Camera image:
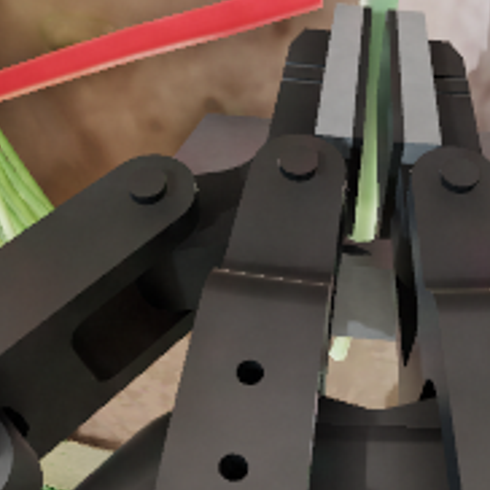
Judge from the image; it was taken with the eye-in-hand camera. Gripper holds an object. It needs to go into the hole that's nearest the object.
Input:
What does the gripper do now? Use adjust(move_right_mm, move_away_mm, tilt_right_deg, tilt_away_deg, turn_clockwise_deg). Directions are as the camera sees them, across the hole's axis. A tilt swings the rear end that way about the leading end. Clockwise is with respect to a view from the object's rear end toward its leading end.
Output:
adjust(-2.2, -0.3, 1, 0, 0)
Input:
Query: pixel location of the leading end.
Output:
(358, 242)
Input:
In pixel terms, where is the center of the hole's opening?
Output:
(349, 249)
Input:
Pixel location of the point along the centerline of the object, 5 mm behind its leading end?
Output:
(358, 225)
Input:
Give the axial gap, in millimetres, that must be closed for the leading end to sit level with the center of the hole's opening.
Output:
1.8 mm
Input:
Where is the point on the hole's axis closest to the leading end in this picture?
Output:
(349, 243)
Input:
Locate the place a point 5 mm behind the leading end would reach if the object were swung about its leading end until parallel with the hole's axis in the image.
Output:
(358, 225)
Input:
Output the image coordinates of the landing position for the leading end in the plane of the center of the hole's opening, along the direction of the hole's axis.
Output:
(359, 248)
